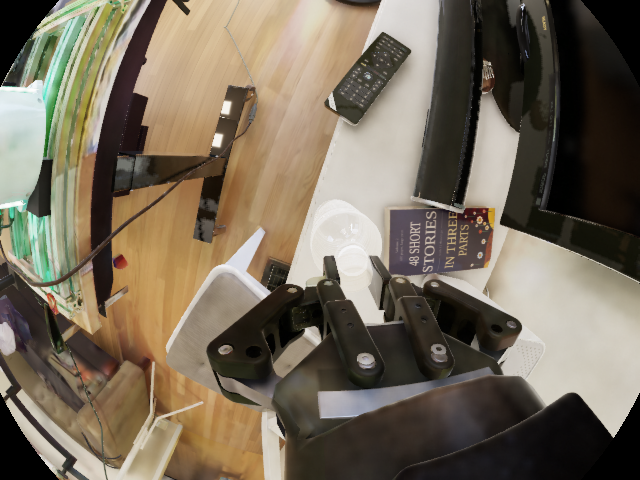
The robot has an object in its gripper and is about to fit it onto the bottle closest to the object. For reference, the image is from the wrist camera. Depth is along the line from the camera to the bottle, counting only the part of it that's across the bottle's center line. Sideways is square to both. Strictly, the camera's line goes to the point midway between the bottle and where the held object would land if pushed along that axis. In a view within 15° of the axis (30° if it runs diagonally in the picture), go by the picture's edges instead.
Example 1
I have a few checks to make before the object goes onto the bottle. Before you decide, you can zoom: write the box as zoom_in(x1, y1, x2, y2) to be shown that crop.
zoom_in(310, 200, 410, 300)
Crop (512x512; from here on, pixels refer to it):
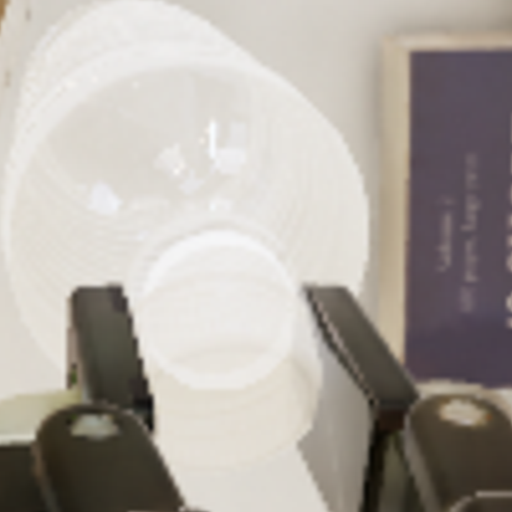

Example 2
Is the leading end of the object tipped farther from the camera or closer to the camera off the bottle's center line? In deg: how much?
24° closer

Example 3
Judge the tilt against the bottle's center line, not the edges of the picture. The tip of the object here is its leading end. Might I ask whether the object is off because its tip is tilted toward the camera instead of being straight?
Yes

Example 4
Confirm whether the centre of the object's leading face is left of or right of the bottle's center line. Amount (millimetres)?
2.8 mm left

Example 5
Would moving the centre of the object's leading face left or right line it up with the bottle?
Right
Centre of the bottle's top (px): (222, 319)
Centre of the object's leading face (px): (211, 348)
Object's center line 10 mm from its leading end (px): (222, 403)
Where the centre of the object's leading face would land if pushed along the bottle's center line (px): (203, 328)
